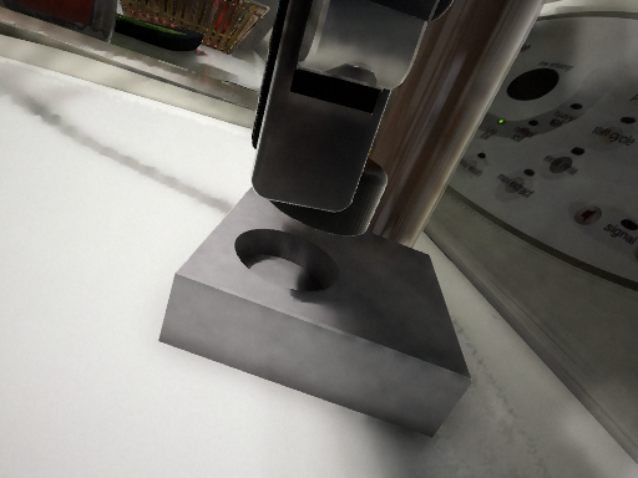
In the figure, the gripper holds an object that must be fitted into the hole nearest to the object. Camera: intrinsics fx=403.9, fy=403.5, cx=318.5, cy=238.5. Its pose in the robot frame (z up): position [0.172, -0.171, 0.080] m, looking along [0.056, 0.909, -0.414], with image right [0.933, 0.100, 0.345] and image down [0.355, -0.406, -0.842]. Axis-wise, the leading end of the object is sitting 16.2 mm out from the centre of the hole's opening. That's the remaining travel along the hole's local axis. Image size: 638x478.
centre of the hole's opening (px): (288, 257)
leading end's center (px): (315, 206)
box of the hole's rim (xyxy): [234, 228, 338, 290]
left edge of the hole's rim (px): (236, 237)
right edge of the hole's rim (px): (339, 276)
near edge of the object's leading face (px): (308, 227)
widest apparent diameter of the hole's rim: 110 px
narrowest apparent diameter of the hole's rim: 53 px
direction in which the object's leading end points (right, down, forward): [-0.38, 0.84, 0.40]
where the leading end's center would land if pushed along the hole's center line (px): (295, 258)

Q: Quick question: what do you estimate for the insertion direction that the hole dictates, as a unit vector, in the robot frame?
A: [0.00, 0.00, -1.00]

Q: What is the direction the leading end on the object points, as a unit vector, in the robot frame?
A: [-0.03, -0.01, -1.00]

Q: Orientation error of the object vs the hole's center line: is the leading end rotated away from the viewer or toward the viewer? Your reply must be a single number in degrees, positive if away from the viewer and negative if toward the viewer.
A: -1

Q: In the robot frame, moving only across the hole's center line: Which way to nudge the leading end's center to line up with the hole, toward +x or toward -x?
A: -x

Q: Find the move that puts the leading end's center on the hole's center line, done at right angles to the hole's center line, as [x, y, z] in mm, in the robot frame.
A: [-2.0, -1.0, 0.0]
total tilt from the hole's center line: 2°
